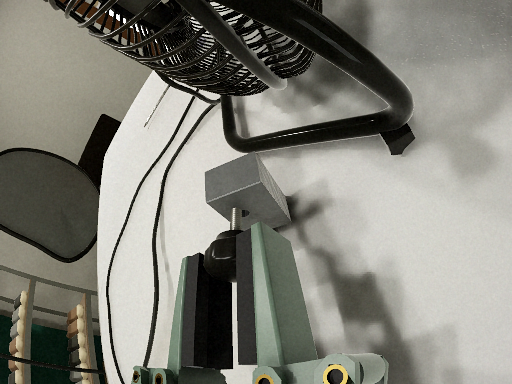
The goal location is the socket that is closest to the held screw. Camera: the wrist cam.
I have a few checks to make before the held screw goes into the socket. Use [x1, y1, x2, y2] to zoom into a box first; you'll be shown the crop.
[200, 180, 300, 280]
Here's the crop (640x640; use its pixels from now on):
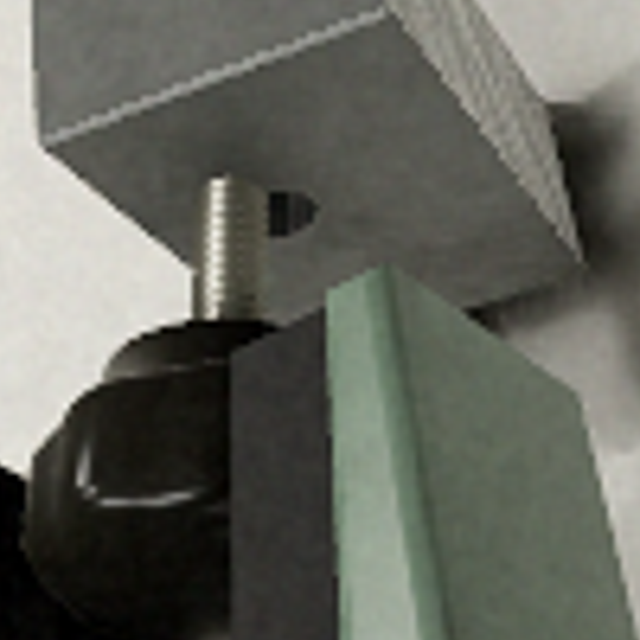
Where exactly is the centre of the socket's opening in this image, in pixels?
[271, 216]
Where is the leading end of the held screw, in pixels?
[230, 200]
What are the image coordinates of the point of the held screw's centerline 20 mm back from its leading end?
[226, 420]
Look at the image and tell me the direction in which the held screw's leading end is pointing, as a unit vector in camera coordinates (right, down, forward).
[-0.03, -0.73, 0.68]
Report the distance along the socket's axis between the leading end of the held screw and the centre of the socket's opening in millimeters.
2 mm
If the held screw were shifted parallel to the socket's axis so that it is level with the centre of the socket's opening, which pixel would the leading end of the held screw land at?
[228, 182]
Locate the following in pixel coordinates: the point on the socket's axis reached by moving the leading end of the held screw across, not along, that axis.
[274, 233]
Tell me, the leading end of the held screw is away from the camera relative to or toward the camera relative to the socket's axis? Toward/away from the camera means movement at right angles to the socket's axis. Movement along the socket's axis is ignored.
toward
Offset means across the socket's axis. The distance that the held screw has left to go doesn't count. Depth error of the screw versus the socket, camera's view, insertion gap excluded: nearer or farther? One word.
nearer
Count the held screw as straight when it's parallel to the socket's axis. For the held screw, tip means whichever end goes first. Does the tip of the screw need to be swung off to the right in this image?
No.
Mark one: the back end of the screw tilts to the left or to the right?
left
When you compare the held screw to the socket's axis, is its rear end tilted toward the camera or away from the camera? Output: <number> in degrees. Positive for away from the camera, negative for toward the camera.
-8
